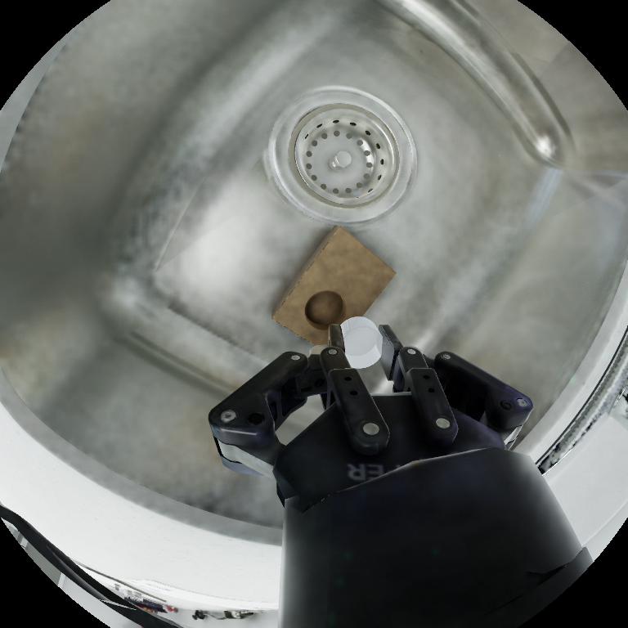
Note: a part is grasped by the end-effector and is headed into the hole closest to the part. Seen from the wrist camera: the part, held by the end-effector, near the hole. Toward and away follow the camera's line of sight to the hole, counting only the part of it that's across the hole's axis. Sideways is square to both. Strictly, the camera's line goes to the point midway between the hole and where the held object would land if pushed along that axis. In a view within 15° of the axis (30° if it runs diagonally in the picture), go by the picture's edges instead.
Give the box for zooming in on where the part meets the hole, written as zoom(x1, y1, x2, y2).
zoom(280, 260, 420, 400)
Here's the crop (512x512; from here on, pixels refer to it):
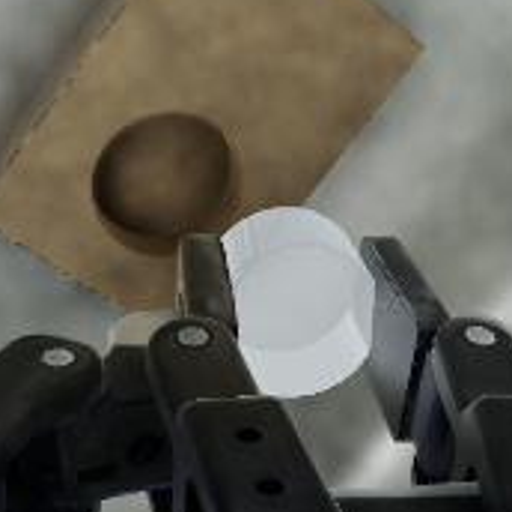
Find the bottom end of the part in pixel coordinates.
(282, 281)
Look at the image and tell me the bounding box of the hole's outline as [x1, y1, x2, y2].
[91, 111, 242, 256]
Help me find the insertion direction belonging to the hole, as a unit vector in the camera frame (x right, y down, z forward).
[-0.13, -0.36, 0.92]
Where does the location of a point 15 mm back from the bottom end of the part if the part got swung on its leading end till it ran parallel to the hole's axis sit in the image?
(306, 320)
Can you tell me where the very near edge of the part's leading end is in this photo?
(247, 216)
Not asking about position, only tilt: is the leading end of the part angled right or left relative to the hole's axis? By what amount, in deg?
Right, 5 degrees
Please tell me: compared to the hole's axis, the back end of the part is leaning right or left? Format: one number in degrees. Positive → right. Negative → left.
-5
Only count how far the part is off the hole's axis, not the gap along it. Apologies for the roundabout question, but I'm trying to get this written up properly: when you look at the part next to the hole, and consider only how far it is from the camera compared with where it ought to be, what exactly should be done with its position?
Move it closer to the camera
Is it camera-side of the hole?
No.
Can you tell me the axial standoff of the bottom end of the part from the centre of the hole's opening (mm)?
21.9 mm
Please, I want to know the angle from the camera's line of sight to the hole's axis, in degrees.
23 degrees
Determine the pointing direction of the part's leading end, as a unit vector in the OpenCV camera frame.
[0.00, -0.32, 0.95]
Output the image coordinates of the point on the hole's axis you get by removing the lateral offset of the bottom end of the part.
(189, 229)
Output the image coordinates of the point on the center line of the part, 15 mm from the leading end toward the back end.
(295, 317)
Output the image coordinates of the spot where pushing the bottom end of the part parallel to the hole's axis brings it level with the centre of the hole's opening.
(252, 235)
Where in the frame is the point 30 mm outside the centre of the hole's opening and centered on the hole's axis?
(198, 248)
